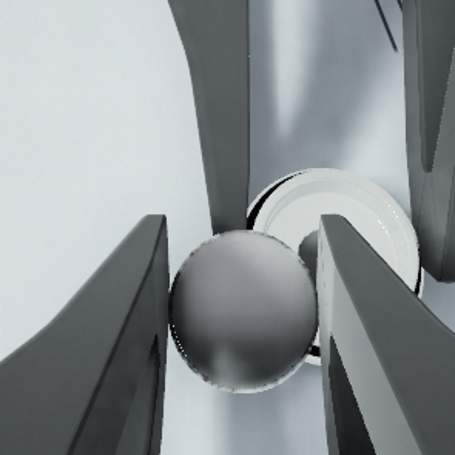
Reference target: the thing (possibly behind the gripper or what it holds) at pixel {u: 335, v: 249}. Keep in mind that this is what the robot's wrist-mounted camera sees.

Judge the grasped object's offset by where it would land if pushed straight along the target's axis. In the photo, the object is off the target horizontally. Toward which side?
The left side
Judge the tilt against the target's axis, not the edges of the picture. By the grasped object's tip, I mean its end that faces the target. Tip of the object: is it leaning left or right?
Right.
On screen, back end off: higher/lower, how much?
Lower, 5°
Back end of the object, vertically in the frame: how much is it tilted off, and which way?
5°, down
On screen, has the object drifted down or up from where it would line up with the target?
Down
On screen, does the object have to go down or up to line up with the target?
Up
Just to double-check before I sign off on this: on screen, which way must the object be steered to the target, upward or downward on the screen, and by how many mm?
Upward, 9.9 mm
